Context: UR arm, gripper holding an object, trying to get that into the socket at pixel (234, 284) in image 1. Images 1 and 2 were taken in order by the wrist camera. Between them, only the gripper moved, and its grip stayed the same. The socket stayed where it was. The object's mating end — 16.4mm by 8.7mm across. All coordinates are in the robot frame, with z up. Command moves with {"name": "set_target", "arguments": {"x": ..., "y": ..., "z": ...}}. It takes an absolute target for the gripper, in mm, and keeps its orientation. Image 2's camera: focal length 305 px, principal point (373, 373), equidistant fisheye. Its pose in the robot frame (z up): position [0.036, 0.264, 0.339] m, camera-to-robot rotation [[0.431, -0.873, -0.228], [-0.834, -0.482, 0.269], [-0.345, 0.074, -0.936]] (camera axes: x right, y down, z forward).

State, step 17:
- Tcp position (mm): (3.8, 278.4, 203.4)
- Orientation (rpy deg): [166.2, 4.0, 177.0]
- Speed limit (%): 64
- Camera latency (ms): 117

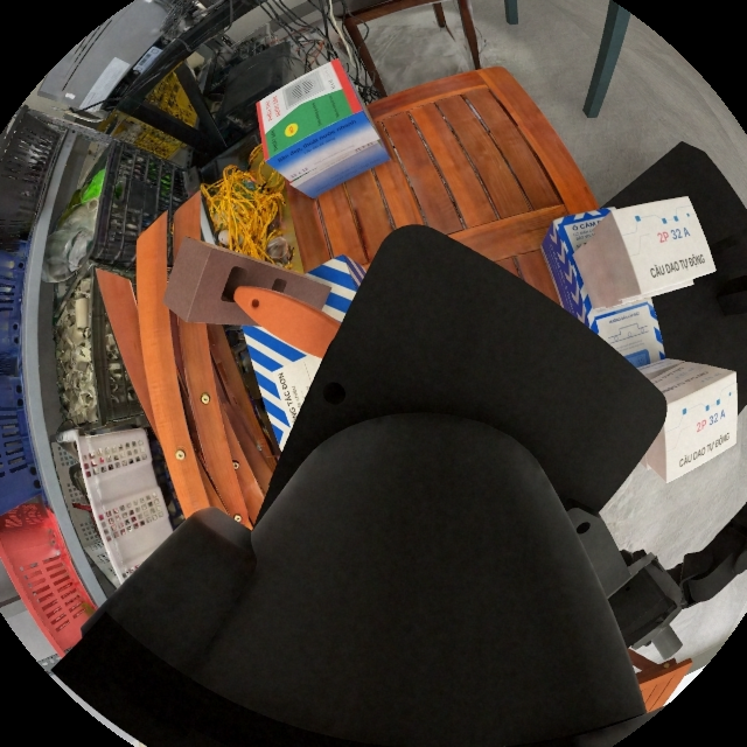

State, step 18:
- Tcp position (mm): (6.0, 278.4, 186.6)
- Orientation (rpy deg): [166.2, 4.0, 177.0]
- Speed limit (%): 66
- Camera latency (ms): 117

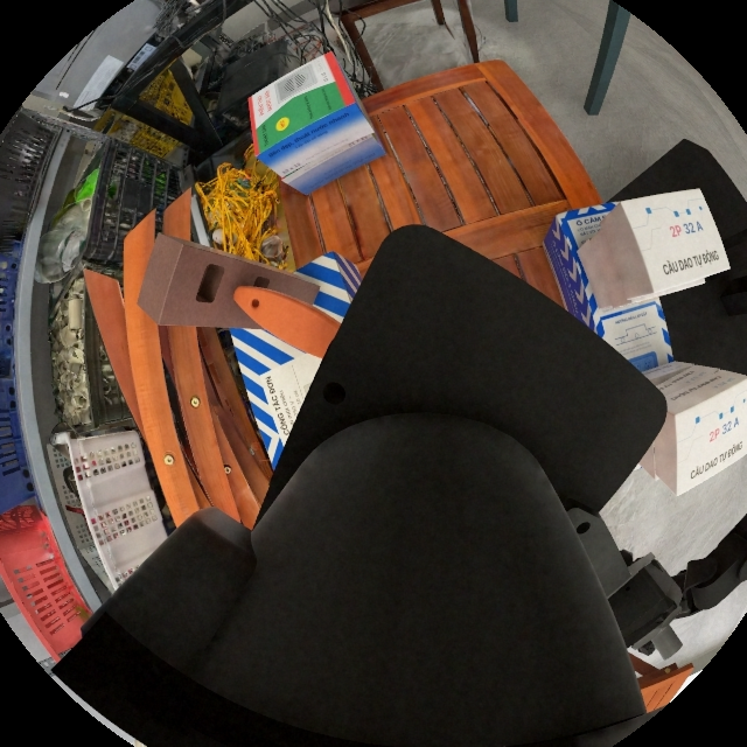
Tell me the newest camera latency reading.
117 ms
